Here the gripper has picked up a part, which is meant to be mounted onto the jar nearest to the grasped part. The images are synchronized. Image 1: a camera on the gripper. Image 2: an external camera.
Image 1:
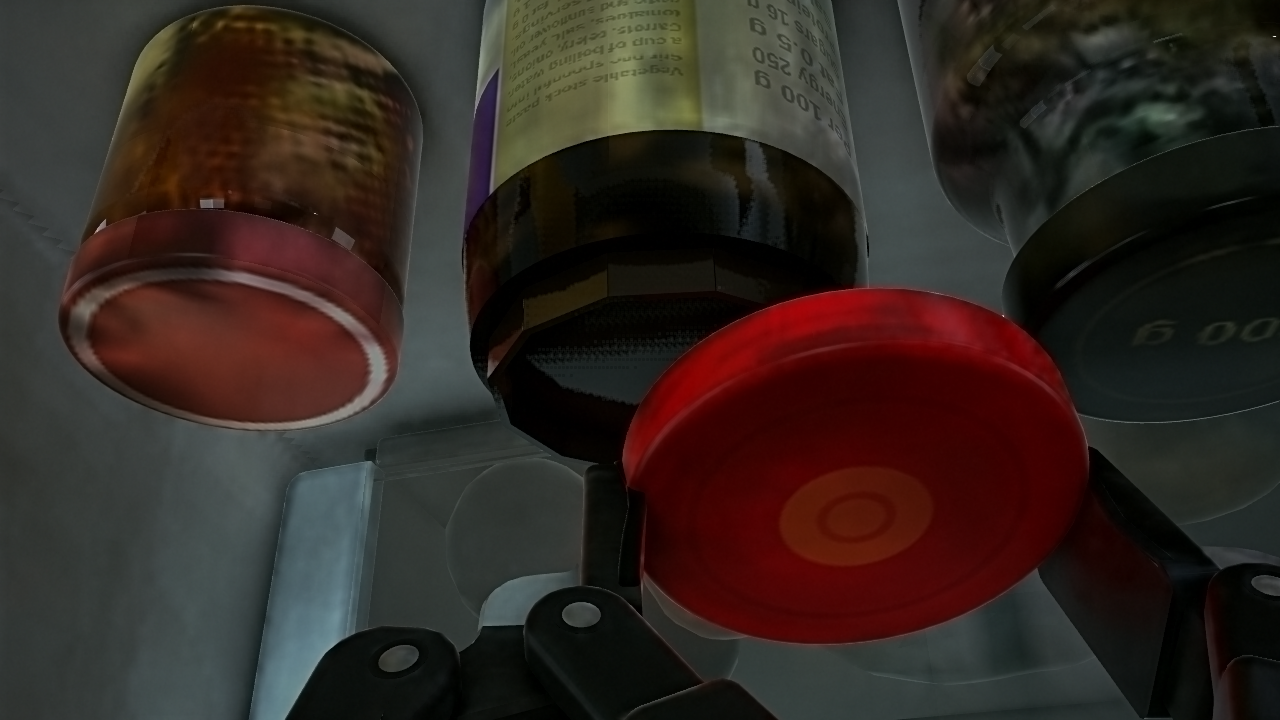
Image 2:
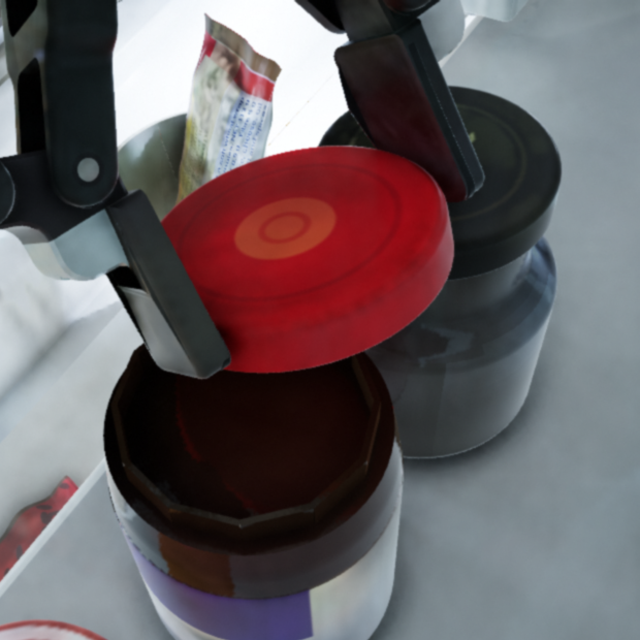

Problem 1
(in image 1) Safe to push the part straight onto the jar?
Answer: Not yet. Swing the part's back end 2.5° left and 15.7° farther from the camera, pivoting on its leading end. Move the part 25 mm left and 6 mm farther from the camera. Then push it straight on.
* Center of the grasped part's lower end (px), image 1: [842, 459]
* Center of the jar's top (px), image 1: [668, 395]
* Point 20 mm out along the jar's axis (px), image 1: [673, 510]
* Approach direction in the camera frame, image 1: [-0.02, -0.85, 0.53]
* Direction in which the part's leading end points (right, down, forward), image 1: [-0.03, -0.67, 0.74]
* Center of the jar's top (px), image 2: [241, 402]
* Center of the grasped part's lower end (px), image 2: [295, 268]
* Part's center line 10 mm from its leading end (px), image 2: [285, 231]
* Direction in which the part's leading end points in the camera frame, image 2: [0.33, 0.74, 0.59]
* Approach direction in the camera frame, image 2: [0.18, 0.60, 0.78]
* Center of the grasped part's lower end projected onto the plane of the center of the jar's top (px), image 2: [298, 316]
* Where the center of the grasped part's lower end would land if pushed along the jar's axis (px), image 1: [830, 362]
